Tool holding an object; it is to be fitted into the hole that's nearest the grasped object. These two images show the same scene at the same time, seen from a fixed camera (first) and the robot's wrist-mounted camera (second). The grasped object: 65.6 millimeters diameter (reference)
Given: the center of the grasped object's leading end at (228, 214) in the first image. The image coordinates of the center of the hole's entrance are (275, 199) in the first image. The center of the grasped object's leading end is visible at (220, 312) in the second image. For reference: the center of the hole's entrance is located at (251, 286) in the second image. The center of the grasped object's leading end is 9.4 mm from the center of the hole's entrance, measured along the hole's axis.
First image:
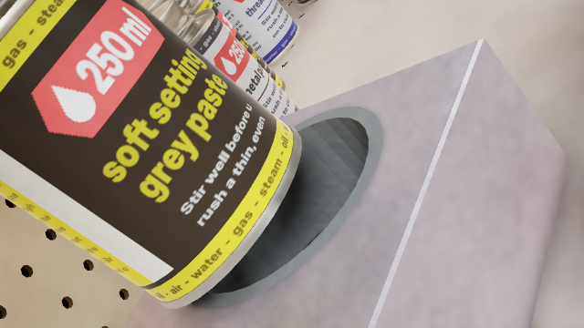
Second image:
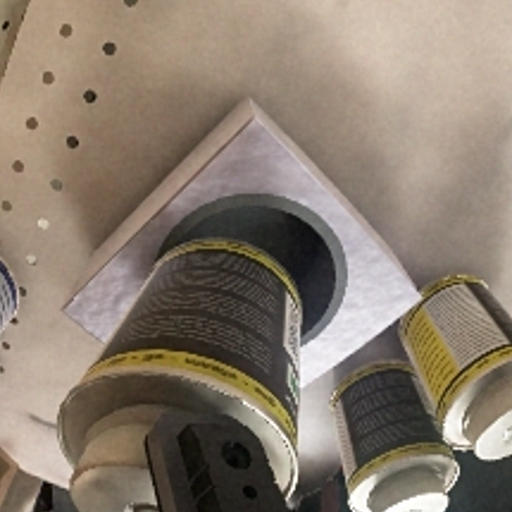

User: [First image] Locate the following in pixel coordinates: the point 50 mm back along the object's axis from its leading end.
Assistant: (91, 112)

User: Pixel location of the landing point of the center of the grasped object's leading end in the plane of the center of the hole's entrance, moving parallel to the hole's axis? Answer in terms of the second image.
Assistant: (220, 299)

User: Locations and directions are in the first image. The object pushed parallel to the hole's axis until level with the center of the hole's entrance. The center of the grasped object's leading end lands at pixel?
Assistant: (248, 234)

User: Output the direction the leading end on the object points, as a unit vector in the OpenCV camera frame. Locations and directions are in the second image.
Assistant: [0.23, -0.31, 0.92]

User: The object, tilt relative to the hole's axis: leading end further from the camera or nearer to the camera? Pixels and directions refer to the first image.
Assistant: nearer

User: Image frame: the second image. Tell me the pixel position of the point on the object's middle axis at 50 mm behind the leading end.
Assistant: (194, 394)

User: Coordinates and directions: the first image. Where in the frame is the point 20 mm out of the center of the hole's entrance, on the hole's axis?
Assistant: (233, 157)

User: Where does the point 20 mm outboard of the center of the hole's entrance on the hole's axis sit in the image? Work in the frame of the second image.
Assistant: (253, 314)

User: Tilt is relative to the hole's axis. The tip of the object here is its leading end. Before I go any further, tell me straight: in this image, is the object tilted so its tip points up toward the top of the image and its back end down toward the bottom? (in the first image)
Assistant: Yes

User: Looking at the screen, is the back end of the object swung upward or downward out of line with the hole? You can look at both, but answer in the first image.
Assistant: downward
